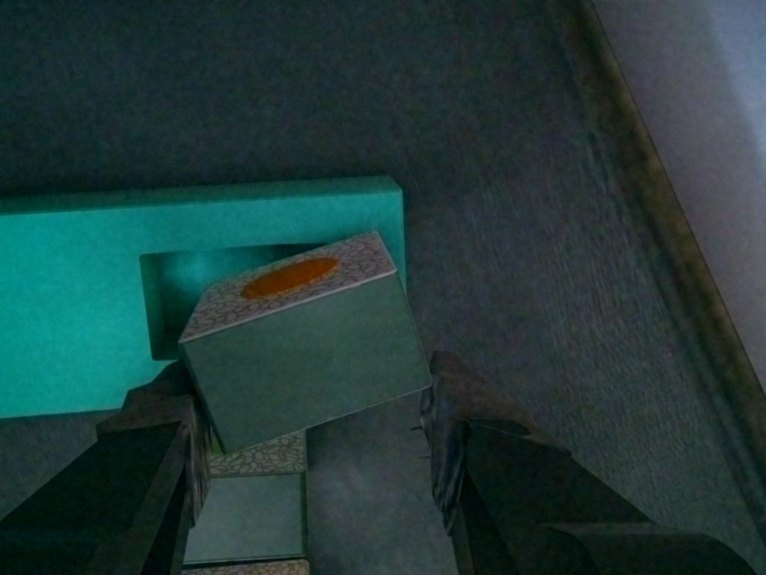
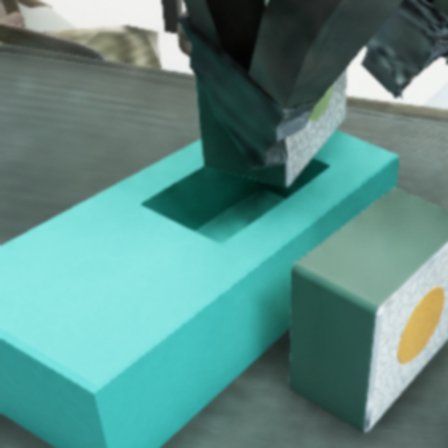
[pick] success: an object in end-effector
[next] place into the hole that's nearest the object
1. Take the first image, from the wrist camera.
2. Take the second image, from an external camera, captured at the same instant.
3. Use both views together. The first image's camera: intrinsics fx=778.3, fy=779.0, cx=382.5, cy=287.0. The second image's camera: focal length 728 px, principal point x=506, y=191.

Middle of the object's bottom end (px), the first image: x=307, y=302
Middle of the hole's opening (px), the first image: x=239, y=302
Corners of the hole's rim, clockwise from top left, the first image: x=138, y=253, x=328, y=240, x=335, y=348, x=152, y=362
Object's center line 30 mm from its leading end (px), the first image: x=310, y=350
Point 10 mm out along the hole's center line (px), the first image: x=236, y=315
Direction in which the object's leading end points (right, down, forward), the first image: [-0.11, -0.25, 0.96]
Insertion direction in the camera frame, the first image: [-0.10, -0.25, 0.96]
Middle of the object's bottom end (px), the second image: x=279, y=142
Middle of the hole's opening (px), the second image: x=242, y=183
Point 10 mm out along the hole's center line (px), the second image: x=240, y=148
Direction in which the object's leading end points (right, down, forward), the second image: [-0.17, 0.81, 0.56]
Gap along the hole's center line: 5.0 mm
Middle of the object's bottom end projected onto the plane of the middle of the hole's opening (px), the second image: x=280, y=158
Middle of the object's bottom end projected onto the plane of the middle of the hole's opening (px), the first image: x=306, y=296

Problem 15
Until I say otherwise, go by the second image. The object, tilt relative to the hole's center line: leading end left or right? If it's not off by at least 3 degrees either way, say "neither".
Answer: neither

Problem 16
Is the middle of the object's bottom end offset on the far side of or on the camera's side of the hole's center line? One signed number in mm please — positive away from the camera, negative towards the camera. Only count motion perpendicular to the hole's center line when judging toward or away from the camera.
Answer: 10.8

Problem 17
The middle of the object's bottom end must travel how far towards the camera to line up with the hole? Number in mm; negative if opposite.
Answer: 10.8

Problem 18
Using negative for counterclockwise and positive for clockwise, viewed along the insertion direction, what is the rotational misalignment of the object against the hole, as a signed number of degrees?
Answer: -15°

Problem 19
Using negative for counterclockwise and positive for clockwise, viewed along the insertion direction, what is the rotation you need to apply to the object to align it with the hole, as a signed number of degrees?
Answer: +15°

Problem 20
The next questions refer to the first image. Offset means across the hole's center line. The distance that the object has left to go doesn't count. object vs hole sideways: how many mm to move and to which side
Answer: 13.8 mm, left

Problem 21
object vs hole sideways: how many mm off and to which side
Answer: 13.8 mm, right
